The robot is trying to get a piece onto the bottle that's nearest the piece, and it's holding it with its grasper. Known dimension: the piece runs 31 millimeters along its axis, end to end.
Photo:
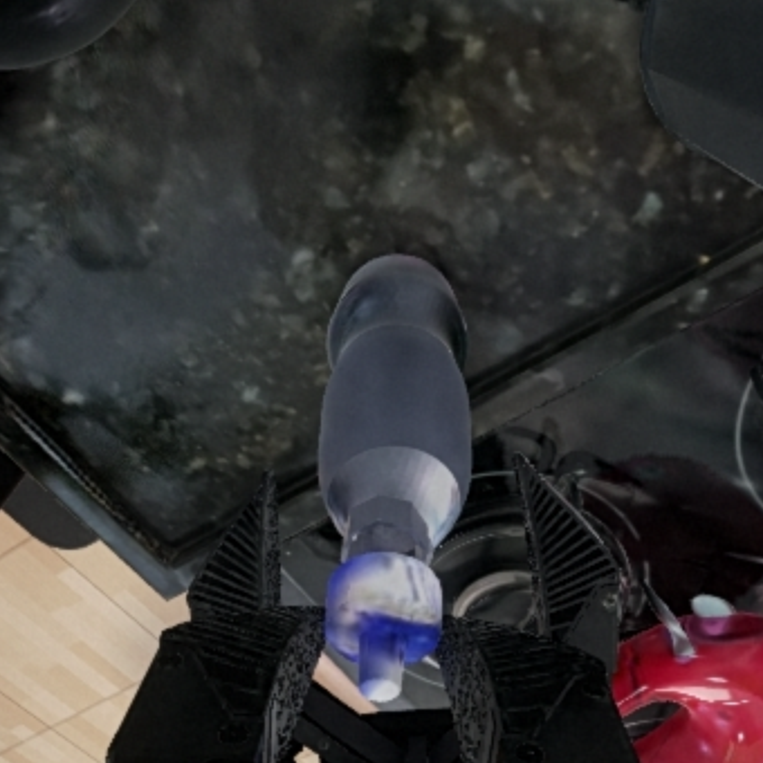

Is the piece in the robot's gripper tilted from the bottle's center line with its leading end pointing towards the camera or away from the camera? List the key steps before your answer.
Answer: If it were straight, the piece would be seen about 42° from end-on
It's seen about 50° from end-on
Its rear end leans 50 - 42 = 8° away from the camera, so its leading end points towards the camera
So: Towards
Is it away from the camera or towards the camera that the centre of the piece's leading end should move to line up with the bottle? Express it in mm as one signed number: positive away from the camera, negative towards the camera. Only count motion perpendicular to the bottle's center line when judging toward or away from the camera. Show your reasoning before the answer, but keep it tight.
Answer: Leading end at [384, 589], bottle at [384, 556]
Gap along the axis ≈ 13.2 mm
Pushed straight on, it lands at [385, 557]
Its miss has a component of 1.4 px away from the camera
Scale that way ≈ 2.77 px/mm
Offset = 1.4 / 2.77 = 0.5 mm
So: -0.5
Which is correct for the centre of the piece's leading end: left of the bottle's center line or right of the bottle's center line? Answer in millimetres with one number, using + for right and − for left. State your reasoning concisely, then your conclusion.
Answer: Leading end at [384, 589], bottle at [384, 556]
Gap along the axis ≈ 13.2 mm
Pushed straight on, it lands at [385, 557]
Its miss has a component of 1.1 px right
Scale that way ≈ 3.58 px/mm
Offset = 1.1 / 3.58 = 0.3 mm
So: 0.3
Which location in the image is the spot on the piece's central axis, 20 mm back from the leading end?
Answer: [381, 652]
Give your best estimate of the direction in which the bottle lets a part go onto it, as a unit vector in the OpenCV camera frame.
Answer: [0.00, -0.56, 0.83]
